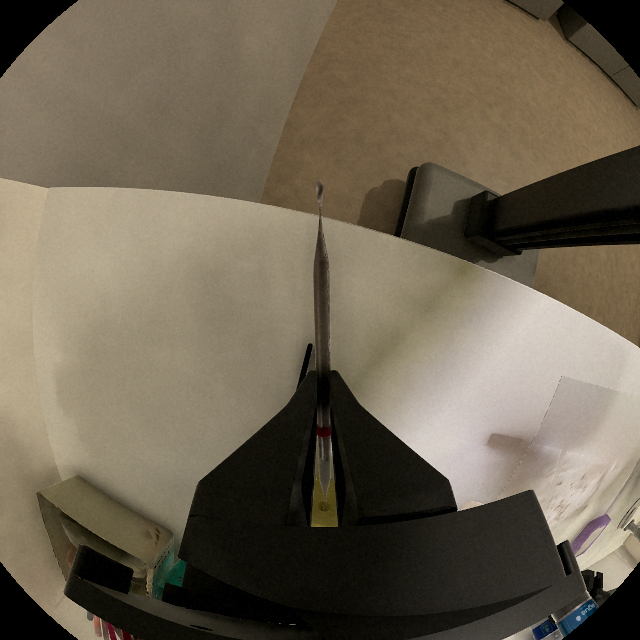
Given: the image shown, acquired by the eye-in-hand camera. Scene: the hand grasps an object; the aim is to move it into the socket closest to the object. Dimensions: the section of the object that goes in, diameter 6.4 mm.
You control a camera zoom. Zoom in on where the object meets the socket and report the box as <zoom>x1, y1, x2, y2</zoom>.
<zoom>270, 450, 370, 550</zoom>
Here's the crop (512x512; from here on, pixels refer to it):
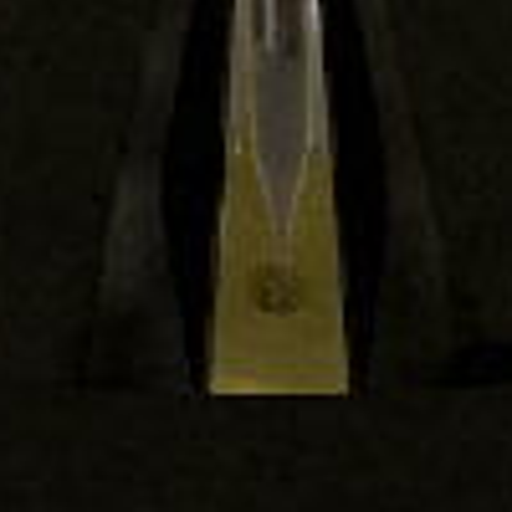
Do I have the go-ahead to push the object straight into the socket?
Not yet. Tilt the object's tail end 12° right and 11° farther from the camera, pivoting on its leading end. Move the object 2 mm left and 6 mm farther from the camera. Then slide it straight in.
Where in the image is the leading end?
[283, 309]
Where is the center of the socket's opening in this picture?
[276, 289]
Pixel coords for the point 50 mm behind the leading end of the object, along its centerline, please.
[279, 42]
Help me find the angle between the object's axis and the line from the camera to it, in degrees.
34°
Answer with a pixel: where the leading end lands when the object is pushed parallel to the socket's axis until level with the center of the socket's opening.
[277, 323]
